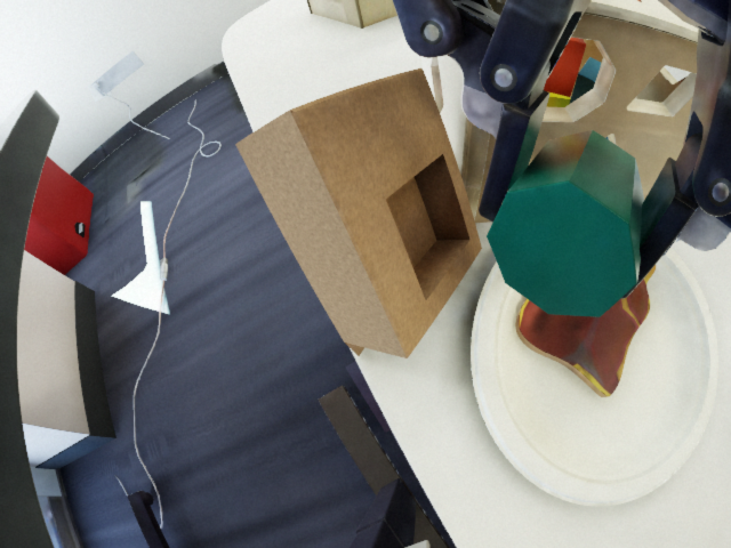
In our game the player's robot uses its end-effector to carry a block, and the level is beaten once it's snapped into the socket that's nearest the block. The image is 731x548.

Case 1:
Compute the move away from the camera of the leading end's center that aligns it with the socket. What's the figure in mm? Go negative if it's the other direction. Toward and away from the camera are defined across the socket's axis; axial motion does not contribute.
1.2
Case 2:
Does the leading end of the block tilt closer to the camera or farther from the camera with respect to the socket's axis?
farther
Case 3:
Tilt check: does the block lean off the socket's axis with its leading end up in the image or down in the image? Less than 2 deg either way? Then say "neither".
down
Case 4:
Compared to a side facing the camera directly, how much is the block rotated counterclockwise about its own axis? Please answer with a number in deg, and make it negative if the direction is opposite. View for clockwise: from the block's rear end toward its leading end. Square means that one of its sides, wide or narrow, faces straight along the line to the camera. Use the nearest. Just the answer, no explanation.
27.3
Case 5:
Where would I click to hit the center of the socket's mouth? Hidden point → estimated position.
[436, 222]
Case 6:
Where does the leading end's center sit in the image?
[520, 224]
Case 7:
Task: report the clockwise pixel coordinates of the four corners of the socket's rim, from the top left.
[385, 199], [443, 153], [470, 239], [425, 301]
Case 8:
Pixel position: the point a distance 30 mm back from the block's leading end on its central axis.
[612, 214]
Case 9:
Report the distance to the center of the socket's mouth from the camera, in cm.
12.3 cm
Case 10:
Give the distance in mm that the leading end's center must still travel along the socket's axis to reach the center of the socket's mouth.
32.5 mm
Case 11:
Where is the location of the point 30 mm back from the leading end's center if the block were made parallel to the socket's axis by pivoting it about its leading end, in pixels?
[615, 223]
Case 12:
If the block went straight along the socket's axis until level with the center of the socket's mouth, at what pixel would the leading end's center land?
[434, 227]
